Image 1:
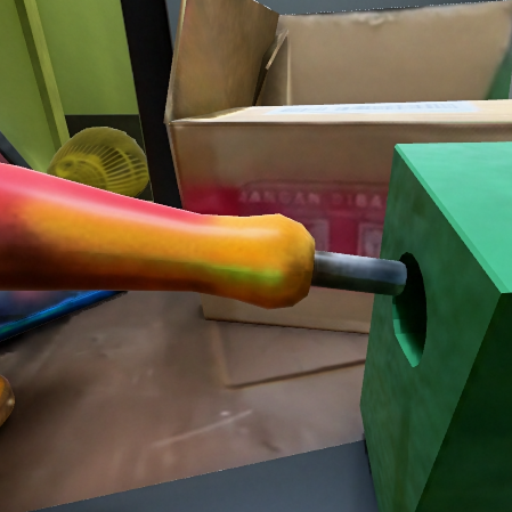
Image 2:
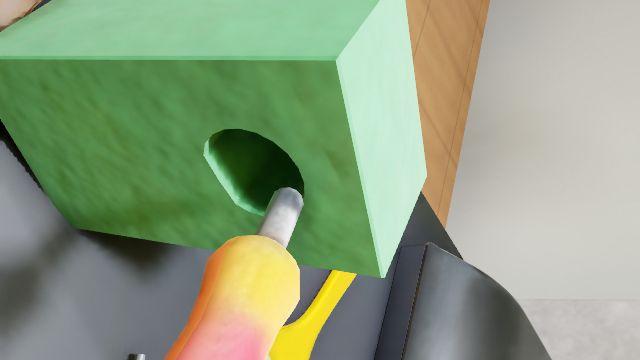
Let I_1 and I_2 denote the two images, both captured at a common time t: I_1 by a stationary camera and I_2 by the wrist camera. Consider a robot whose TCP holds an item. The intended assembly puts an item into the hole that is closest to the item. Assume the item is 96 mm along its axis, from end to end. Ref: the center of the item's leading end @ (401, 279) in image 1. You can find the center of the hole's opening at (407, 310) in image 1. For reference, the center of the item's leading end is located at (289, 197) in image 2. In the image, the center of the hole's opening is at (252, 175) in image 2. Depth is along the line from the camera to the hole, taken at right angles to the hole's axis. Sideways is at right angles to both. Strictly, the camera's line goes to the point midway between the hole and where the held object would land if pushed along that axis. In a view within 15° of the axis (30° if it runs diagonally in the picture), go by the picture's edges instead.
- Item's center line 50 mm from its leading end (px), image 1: (106, 241)
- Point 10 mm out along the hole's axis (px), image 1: (356, 311)
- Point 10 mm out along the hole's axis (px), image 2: (228, 207)
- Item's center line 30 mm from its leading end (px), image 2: (236, 318)
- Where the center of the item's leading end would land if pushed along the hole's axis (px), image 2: (295, 187)
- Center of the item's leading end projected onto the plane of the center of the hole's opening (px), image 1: (418, 278)
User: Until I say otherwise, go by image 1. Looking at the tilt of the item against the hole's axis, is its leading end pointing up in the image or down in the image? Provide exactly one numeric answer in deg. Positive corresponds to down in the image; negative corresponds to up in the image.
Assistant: +8
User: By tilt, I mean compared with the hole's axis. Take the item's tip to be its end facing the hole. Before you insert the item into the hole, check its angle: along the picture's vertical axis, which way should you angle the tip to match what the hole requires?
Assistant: Up
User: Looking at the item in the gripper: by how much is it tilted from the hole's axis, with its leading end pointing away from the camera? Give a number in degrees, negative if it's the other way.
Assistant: +4
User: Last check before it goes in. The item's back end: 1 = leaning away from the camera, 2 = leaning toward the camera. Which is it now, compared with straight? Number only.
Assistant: 2
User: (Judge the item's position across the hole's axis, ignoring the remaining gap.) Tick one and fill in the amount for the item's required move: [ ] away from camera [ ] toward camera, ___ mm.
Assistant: Away from camera, 7.5 mm
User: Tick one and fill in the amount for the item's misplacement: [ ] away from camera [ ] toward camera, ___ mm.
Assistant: Toward camera, 7.5 mm
